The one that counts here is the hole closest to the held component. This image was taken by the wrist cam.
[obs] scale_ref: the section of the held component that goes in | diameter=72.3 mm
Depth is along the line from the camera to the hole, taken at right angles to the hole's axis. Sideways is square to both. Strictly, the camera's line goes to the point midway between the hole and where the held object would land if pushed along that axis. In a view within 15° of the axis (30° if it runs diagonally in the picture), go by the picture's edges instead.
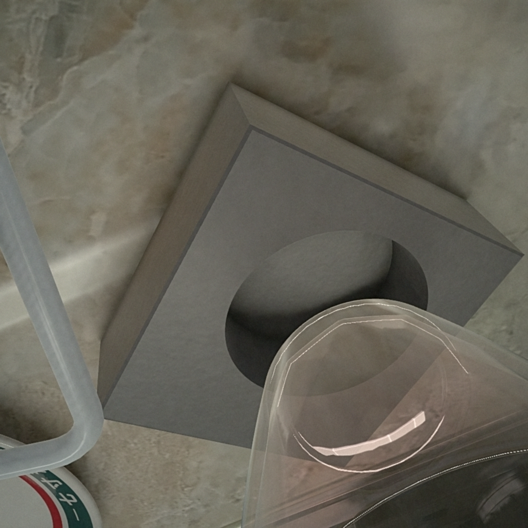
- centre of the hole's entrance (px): (328, 321)
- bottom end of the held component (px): (365, 395)
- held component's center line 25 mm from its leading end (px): (389, 441)
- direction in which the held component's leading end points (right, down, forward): [-0.07, -0.25, 0.97]
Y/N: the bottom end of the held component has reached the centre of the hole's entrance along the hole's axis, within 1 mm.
no
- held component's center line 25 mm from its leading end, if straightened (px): (397, 465)
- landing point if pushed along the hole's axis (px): (330, 319)
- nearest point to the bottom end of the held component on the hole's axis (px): (363, 397)
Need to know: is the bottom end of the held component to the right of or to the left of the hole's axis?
right
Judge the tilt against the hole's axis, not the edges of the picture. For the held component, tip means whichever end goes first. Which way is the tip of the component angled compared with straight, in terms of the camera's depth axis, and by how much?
Away from the camera, 20°
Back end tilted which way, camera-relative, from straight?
Toward the camera.
